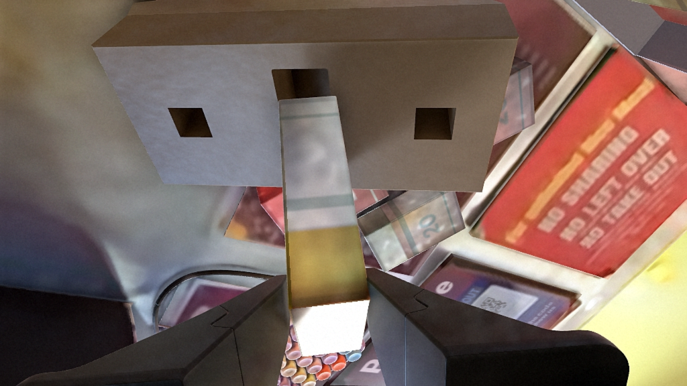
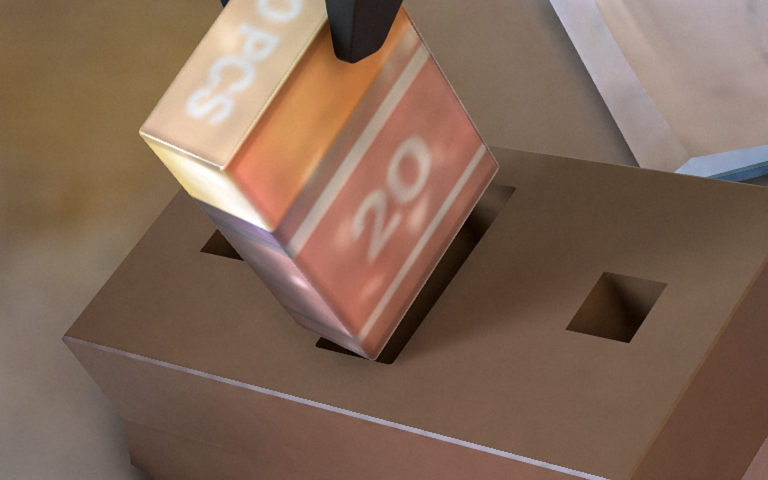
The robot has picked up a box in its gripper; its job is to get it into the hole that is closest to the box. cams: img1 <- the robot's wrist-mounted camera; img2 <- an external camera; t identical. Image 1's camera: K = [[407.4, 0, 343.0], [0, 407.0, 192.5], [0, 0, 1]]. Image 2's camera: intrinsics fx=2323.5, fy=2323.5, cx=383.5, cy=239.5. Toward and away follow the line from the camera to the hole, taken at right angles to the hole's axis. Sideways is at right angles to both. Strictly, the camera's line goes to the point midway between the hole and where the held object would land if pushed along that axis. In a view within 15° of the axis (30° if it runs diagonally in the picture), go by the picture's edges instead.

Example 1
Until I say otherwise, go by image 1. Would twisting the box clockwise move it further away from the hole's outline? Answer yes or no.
Yes

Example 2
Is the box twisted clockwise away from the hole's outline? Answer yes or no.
Yes

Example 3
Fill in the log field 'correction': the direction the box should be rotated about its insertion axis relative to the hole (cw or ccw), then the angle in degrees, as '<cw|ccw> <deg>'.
ccw 5

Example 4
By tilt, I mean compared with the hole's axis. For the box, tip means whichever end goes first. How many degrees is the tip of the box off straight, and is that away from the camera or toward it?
6°, toward the camera

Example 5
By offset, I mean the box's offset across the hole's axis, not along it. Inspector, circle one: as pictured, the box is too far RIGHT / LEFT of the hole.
Right

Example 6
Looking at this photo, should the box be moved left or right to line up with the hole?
It should be moved left.

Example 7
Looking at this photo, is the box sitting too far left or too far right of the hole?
It's sitting too far right.

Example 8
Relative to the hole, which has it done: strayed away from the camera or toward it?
away

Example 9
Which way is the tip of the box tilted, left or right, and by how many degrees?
Left, 16 degrees

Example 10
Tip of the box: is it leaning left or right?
Left.
